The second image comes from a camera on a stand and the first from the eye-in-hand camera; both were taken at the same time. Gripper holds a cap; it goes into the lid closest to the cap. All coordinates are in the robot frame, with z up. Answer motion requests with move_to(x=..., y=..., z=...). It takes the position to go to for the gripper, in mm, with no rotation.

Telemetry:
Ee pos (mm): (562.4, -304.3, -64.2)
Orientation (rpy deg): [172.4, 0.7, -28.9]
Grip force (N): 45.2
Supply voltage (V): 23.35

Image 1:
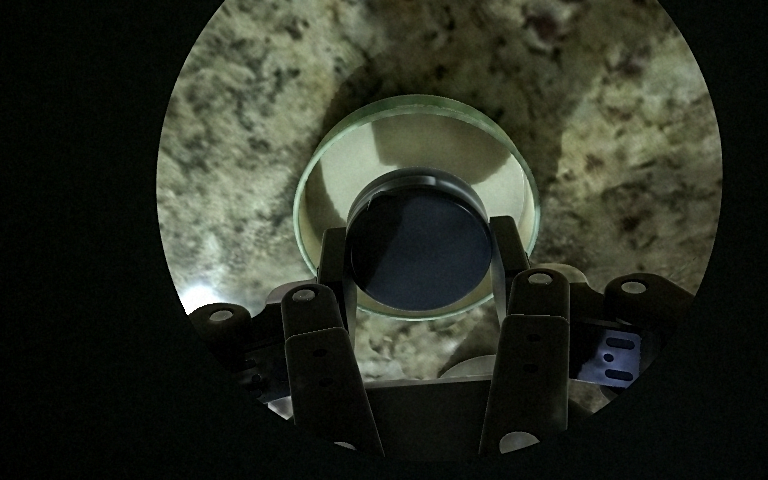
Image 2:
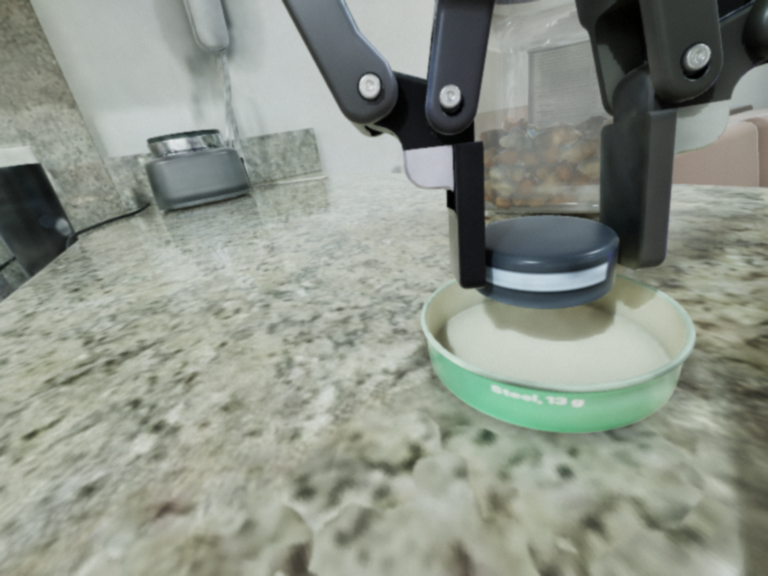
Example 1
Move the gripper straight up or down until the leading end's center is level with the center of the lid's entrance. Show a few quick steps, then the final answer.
Now at (562.4, -304.3, -64.2)
Move by (0.0, 0.0, -8.4)
x: 562.4 + 0.0 = 562.4
y: -304.3 + 0.0 = -304.3
z: -64.2 - 8.4 = -72.6
Final answer: move_to(x=562.4, y=-304.3, z=-72.6)
